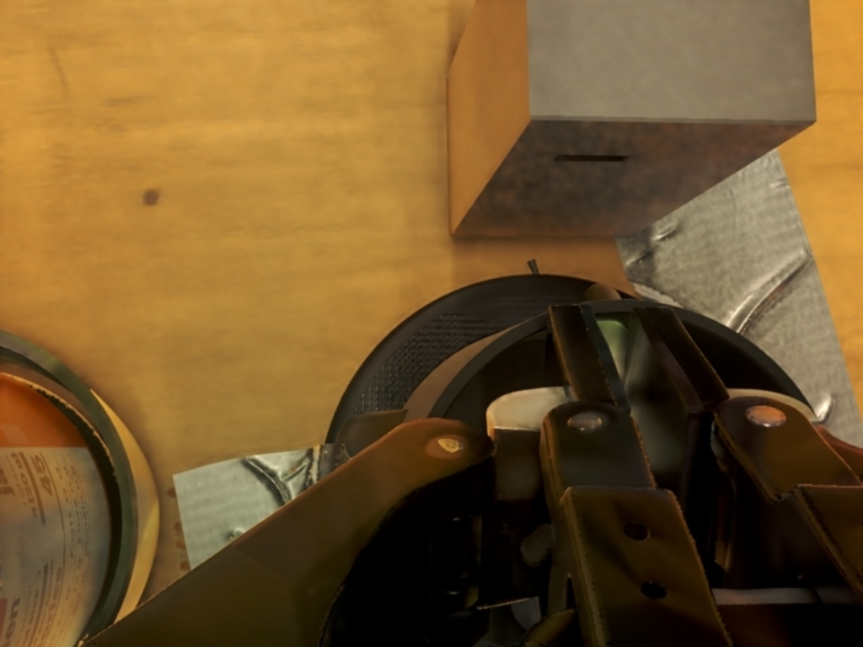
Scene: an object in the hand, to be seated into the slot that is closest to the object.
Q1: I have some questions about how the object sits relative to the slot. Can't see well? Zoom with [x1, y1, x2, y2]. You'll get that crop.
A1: [480, 130, 760, 410]
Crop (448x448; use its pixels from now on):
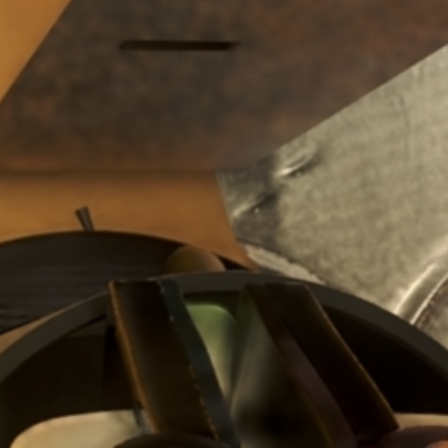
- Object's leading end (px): (192, 302)
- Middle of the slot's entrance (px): (179, 45)
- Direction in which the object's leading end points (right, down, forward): [-0.01, -0.99, 0.10]
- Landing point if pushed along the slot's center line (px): (183, 53)
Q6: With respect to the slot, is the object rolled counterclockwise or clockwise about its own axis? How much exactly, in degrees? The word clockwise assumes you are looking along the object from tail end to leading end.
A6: 14.3 degrees counterclockwise
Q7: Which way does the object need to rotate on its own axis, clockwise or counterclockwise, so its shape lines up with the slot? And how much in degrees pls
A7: 14.3 degrees clockwise
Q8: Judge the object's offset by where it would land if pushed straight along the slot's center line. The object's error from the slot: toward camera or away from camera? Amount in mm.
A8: Away from camera, 3.4 mm.
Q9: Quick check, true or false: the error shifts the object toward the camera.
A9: False
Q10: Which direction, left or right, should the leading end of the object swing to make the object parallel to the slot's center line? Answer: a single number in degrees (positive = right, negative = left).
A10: -0.4
